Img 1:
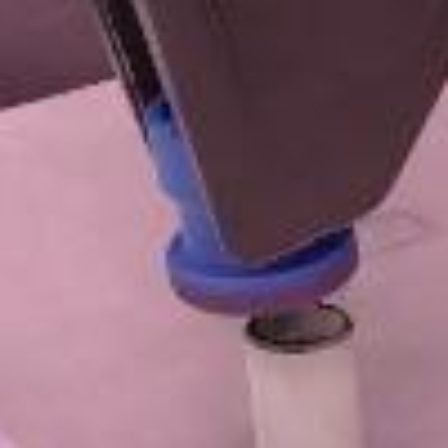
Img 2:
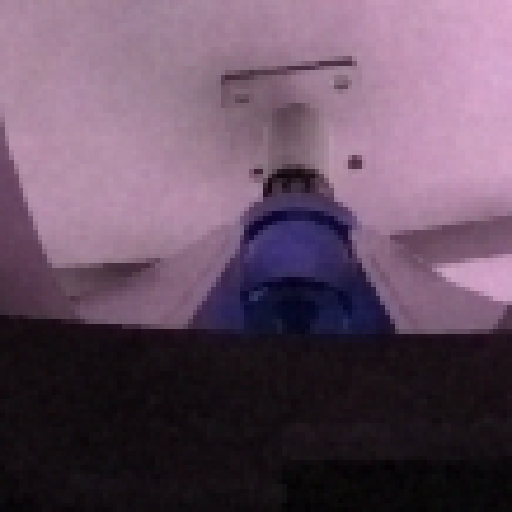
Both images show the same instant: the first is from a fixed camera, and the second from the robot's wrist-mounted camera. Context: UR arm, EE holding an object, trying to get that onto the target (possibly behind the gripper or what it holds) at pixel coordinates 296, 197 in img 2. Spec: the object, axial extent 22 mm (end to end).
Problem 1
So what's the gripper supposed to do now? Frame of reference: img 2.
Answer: Tilt the object's back end 4.2° towards the camera, pivoting on its leading end. Shift the object 2.3 mm towards the camera. Then push it straight on.
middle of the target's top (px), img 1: (297, 322)
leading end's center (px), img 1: (265, 276)
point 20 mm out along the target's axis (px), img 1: (275, 82)
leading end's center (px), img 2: (298, 235)
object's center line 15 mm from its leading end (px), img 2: (295, 323)
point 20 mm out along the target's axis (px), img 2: (294, 302)
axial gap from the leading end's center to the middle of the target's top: 4.6 mm
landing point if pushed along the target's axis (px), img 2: (298, 212)
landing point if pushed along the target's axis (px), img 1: (270, 330)
